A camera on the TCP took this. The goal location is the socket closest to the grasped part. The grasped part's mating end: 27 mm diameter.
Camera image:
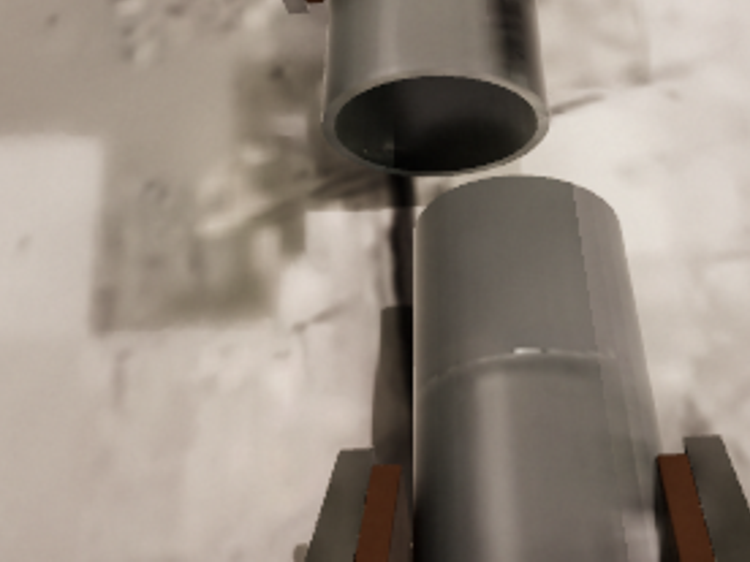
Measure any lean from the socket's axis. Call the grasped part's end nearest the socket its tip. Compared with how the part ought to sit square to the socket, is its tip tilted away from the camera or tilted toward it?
Away from the camera
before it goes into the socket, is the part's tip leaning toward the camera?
no
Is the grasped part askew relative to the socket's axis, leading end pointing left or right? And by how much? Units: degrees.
right, 1.6°
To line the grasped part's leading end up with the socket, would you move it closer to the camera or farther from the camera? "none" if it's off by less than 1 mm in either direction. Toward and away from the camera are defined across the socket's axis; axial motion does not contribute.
farther
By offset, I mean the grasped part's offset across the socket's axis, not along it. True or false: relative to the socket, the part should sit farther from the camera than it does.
True
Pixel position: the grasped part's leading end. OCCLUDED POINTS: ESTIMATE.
(517, 236)
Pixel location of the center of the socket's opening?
(435, 125)
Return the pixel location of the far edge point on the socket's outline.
(440, 169)
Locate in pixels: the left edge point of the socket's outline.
(334, 129)
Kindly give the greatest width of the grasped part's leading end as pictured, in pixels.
208 px
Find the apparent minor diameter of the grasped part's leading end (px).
116 px
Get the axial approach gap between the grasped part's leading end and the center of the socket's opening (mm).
17.6 mm
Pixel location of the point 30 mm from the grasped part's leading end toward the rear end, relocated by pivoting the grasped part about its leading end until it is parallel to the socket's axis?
(539, 506)
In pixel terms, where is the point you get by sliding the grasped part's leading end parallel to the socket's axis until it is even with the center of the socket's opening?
(507, 113)
